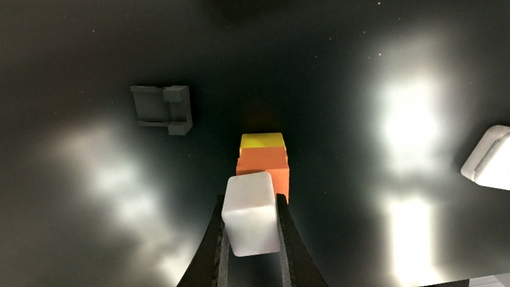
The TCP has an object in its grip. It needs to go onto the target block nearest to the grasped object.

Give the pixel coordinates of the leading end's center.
[253, 194]

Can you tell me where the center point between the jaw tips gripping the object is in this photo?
[253, 202]

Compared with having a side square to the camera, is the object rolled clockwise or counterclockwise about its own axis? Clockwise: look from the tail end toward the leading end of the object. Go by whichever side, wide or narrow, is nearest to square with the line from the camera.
counterclockwise

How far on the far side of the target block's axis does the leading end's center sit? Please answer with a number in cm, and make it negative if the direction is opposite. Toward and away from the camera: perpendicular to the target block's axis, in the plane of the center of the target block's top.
0.0

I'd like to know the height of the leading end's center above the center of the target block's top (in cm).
0.2 cm

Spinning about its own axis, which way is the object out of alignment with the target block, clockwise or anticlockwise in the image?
It's out anticlockwise.

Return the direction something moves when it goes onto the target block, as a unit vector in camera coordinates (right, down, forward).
[0.01, -0.41, 0.91]

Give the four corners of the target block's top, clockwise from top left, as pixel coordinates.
[235, 169], [289, 168], [288, 212], [239, 214]

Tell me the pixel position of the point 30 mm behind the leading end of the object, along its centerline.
[252, 231]

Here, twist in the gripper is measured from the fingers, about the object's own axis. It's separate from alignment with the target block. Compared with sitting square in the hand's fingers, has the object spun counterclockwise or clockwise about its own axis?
counterclockwise

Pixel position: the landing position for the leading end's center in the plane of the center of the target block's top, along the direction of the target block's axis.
[253, 192]

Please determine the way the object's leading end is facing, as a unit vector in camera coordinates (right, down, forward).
[0.00, -0.41, 0.91]

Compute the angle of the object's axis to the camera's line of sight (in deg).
37.8 degrees

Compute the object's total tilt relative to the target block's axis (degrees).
0.6 degrees
